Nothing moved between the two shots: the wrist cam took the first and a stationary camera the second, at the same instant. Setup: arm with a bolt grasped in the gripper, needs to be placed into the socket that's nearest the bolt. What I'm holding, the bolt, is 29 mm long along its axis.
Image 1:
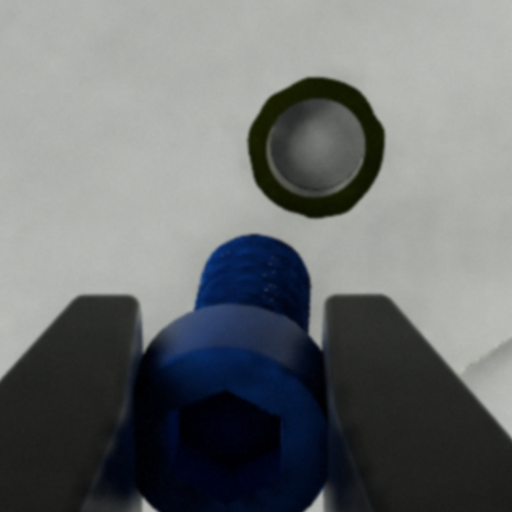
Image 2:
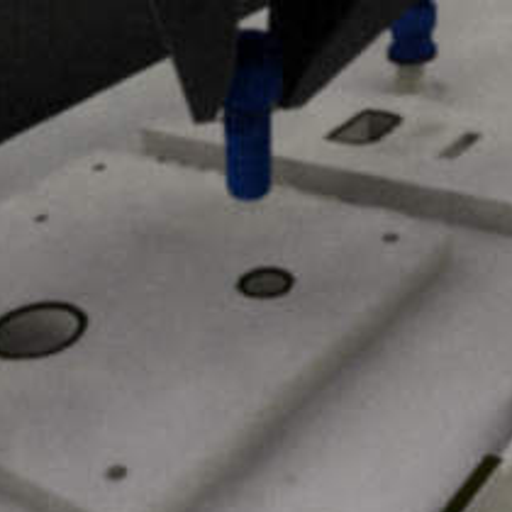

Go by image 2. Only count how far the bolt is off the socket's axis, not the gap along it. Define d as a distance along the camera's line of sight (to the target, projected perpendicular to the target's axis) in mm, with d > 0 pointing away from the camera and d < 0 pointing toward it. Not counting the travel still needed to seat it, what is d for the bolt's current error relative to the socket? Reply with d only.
-9.2
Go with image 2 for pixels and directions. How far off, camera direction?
9.2 mm too close to the camera.
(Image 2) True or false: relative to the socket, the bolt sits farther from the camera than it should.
False
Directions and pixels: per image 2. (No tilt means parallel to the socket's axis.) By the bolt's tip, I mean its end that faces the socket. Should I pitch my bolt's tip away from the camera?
No.
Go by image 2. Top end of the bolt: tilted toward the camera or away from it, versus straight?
Toward
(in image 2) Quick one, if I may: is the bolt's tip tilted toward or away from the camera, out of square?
Away
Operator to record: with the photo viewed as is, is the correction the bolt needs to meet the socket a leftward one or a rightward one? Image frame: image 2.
Rightward
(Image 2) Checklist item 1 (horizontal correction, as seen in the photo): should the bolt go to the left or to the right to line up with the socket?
Right
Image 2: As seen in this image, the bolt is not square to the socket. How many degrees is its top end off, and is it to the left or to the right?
2 degrees, to the right
